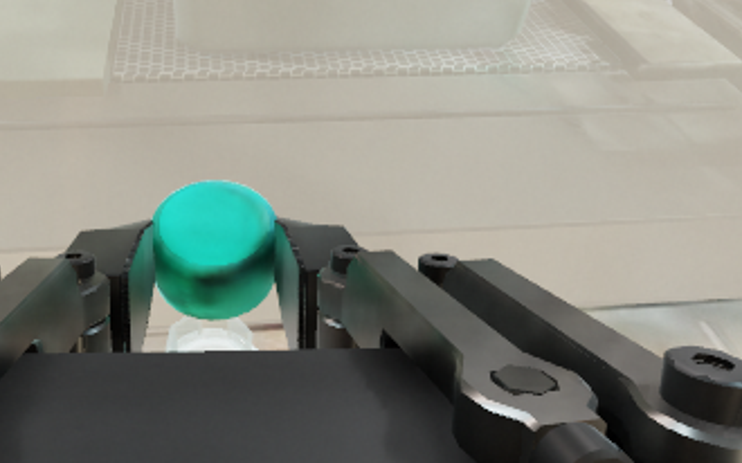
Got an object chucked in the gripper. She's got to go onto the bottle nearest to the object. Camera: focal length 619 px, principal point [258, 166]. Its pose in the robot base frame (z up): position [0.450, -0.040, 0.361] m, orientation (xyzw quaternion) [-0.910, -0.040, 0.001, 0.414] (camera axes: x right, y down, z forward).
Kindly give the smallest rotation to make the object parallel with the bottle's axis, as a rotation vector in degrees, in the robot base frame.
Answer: [-2, -1, 0]

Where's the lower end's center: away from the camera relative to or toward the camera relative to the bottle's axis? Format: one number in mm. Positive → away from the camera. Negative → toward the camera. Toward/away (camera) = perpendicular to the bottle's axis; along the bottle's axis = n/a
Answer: 2.7

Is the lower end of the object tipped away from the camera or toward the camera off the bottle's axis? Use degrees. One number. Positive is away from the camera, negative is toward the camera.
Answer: 2
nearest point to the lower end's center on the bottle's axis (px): [206, 277]
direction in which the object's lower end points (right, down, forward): [-0.04, 0.73, 0.68]
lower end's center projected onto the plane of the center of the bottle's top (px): [216, 335]

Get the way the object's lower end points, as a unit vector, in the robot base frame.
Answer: [-0.01, 0.03, -1.00]
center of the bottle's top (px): [209, 344]
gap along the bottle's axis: 29.4 mm

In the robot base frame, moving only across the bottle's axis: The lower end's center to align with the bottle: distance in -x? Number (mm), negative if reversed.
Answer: 1.7
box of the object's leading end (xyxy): [153, 223, 276, 321]
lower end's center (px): [215, 268]
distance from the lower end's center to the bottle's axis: 3.5 mm
